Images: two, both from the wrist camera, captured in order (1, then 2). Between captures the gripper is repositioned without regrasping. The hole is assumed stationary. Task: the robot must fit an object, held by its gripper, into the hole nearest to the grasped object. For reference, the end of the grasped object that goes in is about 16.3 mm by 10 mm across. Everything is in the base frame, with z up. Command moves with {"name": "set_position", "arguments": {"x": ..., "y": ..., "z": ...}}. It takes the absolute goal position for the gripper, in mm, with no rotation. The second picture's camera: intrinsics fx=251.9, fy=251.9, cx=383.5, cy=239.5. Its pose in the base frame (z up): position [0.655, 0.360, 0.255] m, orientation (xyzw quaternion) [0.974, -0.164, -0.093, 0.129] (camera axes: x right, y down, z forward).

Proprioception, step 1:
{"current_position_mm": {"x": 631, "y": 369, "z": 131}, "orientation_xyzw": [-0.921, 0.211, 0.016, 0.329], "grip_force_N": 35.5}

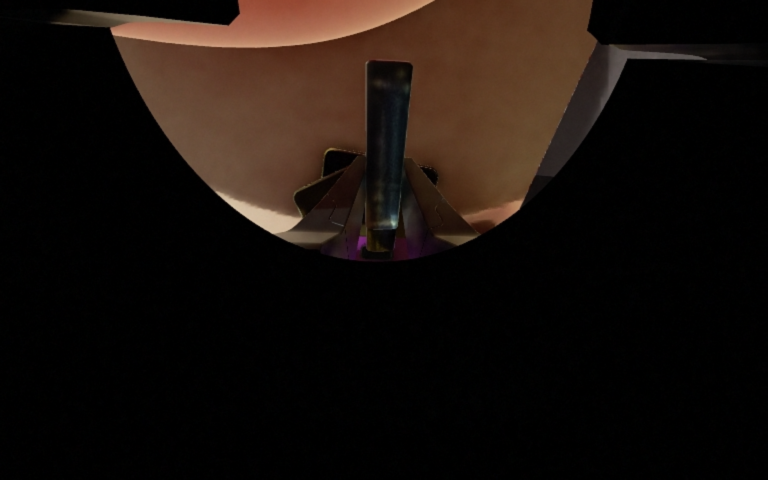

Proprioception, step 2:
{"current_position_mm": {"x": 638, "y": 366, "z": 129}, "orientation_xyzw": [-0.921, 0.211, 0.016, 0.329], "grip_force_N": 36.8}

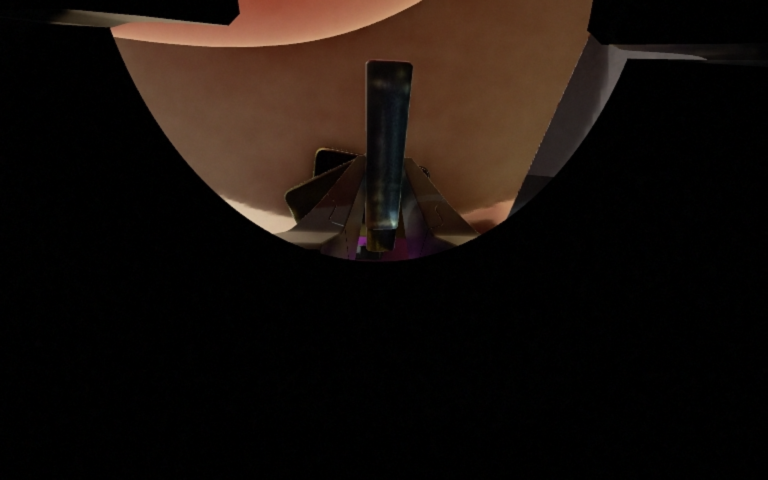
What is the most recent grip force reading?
36.8 N
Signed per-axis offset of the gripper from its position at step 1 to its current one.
{"x": 7, "y": -3, "z": -2}
